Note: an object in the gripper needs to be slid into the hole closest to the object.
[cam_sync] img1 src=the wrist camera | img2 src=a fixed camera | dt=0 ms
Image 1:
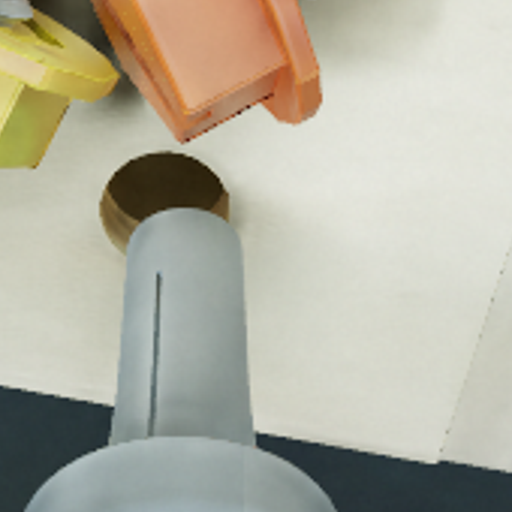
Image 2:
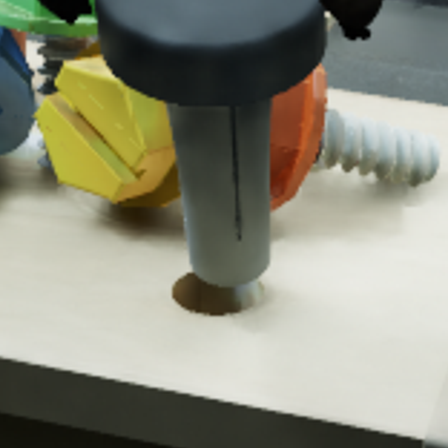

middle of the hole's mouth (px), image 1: (165, 210)
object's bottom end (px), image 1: (185, 250)
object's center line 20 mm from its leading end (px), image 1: (183, 367)
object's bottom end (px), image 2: (230, 258)
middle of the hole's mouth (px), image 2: (218, 290)
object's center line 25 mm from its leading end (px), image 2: (222, 146)
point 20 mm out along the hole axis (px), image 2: (216, 190)
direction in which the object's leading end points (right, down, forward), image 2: [-0.07, 0.71, 0.71]
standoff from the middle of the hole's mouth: 7.7 mm
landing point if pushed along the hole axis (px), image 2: (230, 295)
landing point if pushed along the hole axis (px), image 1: (185, 222)
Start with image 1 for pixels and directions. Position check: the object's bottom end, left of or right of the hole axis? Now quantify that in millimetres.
2.5 mm right
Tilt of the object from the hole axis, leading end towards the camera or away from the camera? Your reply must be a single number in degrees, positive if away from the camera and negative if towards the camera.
-14
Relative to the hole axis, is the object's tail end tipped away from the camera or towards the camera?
away
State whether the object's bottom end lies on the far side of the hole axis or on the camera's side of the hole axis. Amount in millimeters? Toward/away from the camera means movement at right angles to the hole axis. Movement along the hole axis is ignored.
1.6 mm to the far side
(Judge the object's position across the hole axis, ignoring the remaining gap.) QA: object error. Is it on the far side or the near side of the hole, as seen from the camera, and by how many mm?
Far side, 1.6 mm
